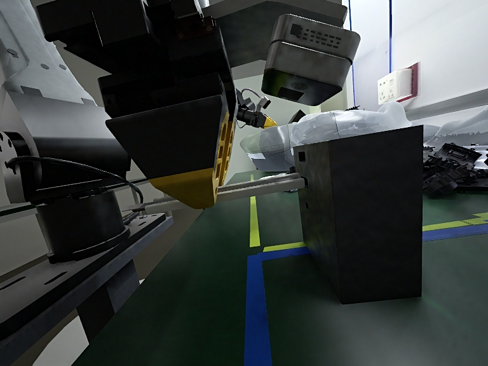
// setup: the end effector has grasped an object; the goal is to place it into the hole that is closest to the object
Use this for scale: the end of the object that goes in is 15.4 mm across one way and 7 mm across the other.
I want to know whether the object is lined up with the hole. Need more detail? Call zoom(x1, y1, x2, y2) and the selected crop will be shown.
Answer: zoom(230, 140, 330, 240)
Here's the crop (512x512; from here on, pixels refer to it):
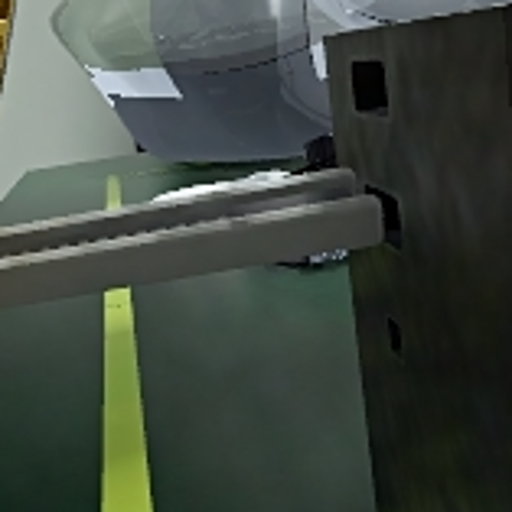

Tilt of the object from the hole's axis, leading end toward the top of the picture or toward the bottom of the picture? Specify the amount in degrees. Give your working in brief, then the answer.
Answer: Leading end at [368, 202]
30 mm back along its center line: [156, 240]
If it were straight, that would be at [155, 235]
The difference has a component of 5.0 px toward the bottom of the picture
At about 6.98 px/mm, that's 5.0 / 6.98 = 0.7 mm
Its tail end leans asin(0.7 / 30) = 1° that way, so its leading end points toward the top of the picture
Answer: up, 1°

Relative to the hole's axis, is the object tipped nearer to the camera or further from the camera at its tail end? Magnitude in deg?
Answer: further, 1°

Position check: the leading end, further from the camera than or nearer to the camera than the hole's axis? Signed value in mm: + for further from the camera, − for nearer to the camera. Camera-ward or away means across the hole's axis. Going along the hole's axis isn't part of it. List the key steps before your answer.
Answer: Leading end at [368, 202], hole at [382, 215]
Gap along the axis ≈ 2.8 mm
Pushed straight in, it lands at [388, 199]
Its miss has a component of 9.2 px nearer to the camera
Scale that way ≈ 2.07 px/mm
Offset = 9.2 / 2.07 = 4.4 mm
Answer: -4.4

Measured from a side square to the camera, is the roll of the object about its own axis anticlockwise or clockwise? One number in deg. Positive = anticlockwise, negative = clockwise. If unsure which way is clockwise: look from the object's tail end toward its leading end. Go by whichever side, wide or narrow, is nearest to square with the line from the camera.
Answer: -24

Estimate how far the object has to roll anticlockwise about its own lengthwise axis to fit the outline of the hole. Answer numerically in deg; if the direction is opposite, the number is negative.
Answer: +12

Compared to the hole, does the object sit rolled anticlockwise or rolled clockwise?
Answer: clockwise

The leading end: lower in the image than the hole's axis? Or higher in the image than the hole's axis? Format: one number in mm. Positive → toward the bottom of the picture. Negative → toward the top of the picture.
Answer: -2.2

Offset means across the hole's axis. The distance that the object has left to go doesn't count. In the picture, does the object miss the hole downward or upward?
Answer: It misses upward in the picture.
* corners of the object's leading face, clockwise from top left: [350, 162], [385, 198], [388, 247], [354, 206]
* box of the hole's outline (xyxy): [363, 183, 403, 252]
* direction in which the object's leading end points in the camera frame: [0.98, -0.18, -0.08]
